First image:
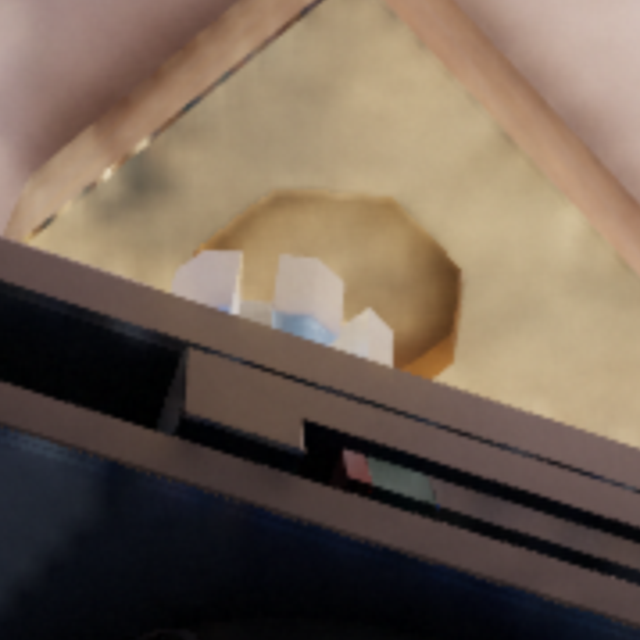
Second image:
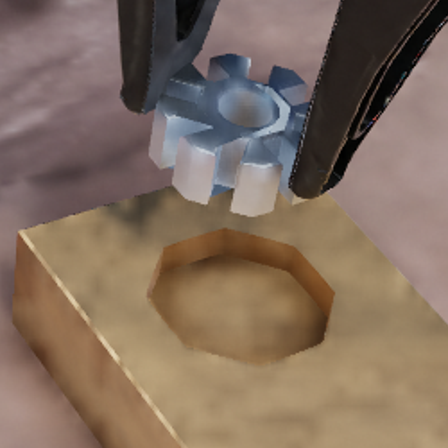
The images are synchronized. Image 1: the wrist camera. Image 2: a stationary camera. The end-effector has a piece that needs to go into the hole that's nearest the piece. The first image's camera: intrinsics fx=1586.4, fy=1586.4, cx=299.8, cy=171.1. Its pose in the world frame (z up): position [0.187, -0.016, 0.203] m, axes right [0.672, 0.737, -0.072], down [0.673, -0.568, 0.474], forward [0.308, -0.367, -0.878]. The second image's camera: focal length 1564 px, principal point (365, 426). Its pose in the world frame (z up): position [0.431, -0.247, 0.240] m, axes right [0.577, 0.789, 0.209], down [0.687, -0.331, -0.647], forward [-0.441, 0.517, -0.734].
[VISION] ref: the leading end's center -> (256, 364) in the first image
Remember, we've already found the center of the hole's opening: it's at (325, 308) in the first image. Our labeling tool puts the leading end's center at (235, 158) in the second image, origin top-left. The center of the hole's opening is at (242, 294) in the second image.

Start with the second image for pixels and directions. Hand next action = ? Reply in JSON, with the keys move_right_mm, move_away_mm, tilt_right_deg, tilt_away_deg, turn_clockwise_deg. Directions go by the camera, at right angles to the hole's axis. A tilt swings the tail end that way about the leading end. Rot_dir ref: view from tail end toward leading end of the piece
{"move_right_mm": 6.3, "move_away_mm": -8.8, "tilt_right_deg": 0, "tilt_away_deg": 0, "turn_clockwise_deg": 0}
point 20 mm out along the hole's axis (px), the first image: (315, 399)
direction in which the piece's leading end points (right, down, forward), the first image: [0.07, -0.48, 0.88]
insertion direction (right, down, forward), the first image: [0.07, -0.47, 0.88]
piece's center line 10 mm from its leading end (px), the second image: (244, 116)
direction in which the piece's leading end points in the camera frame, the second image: [-0.22, 0.64, 0.73]
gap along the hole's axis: 25.4 mm
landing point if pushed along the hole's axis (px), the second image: (216, 257)
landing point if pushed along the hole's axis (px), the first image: (275, 250)
